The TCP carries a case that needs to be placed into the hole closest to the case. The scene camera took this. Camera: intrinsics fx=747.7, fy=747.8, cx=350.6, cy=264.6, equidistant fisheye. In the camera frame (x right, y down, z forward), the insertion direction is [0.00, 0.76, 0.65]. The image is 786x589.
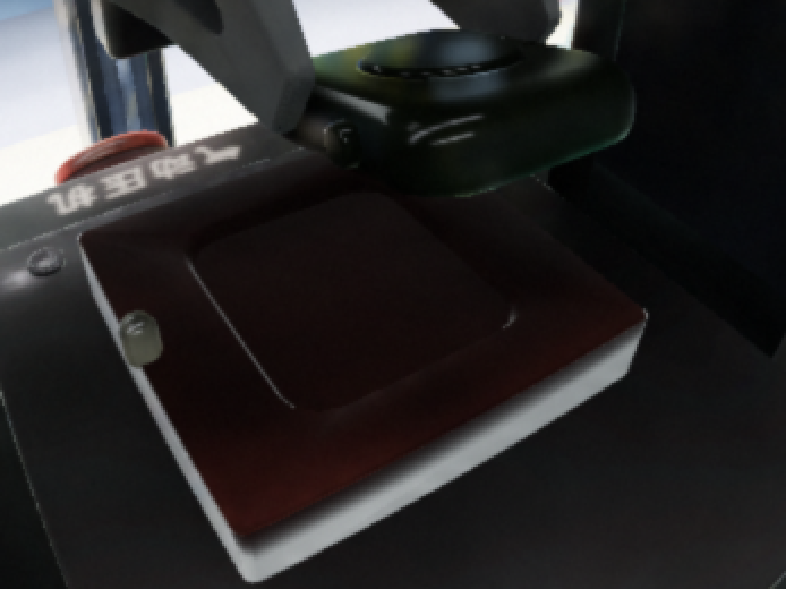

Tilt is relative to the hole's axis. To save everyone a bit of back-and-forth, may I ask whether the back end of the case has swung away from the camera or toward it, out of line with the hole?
Away

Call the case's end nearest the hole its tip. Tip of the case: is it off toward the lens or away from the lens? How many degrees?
Toward the lens, 11°

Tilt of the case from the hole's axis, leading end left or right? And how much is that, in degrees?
Right, 8°

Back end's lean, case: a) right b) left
b

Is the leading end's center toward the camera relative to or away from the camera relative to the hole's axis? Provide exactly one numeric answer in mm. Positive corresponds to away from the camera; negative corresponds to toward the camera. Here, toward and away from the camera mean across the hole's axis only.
-9.1

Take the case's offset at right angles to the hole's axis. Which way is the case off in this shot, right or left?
It's off to the right.

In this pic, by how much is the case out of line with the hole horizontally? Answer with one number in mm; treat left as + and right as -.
-14.8 mm

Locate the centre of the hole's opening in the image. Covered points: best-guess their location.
(346,271)

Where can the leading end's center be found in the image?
(447,129)

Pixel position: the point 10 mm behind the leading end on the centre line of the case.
(441,59)

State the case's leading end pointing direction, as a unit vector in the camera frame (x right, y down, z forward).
[0.12, 0.87, 0.48]

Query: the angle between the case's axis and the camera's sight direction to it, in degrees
71°

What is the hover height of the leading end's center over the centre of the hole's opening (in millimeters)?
34.9 mm

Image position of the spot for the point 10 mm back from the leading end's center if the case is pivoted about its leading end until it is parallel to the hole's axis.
(452,64)

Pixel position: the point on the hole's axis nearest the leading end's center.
(346,95)

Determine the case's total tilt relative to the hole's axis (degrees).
14°
